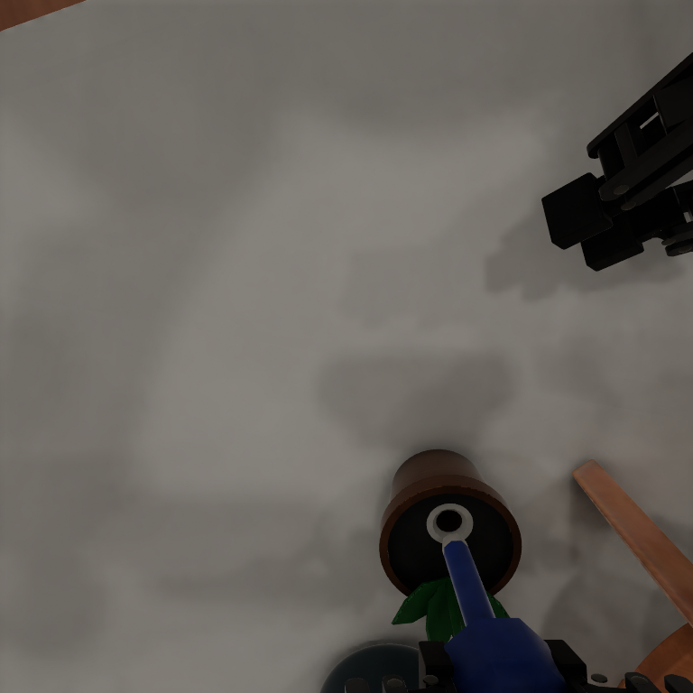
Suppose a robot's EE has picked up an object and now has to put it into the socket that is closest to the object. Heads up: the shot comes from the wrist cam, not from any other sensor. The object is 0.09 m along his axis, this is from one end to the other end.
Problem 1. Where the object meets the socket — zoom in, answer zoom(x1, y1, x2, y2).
zoom(360, 440, 540, 620)
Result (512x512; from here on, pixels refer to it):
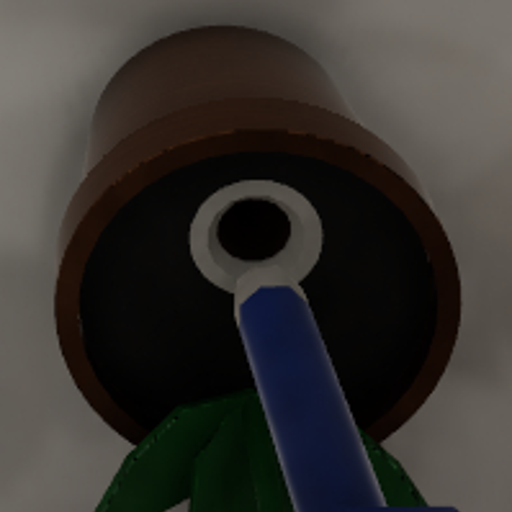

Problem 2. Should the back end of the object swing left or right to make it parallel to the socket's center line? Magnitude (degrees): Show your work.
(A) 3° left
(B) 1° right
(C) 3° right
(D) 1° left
Leading end at (264, 289)
30 mm back along its center line: (309, 419)
If it were straight, that would be at (296, 426)
The difference has a component of 14.0 px right
At about 7.63 px/mm, that's 14.0 / 7.63 = 1.8 mm
Its back end leans asin(1.8 / 30) = 3° that way, so its leading end points left
Answer: A

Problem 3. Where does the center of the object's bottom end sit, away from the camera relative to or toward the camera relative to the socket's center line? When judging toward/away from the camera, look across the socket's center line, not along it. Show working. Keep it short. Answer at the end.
Leading end at (264, 289), socket at (255, 238)
Gap along the axis ≈ 24.2 mm
Pushed straight in, it lands at (243, 201)
Its miss has a component of 38.8 px toward the camera
Scale that way ≈ 5.35 px/mm
Offset = 38.8 / 5.35 = 7.3 mm
Answer: toward

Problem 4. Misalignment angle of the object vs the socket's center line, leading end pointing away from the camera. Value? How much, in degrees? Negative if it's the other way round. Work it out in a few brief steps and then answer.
Leading end at (264, 289)
30 mm back along its center line: (309, 419)
If it were straight, that would be at (296, 426)
The difference has a component of 4.3 px toward the camera
At about 6.49 px/mm, that's 4.3 / 6.49 = 0.7 mm
Its back end leans asin(0.7 / 30) = 1° that way, so its leading end points away from the camera
Answer: 1
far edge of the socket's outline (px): (265, 277)
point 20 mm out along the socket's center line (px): (273, 312)
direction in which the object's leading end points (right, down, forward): [-0.01, -0.22, 0.97]
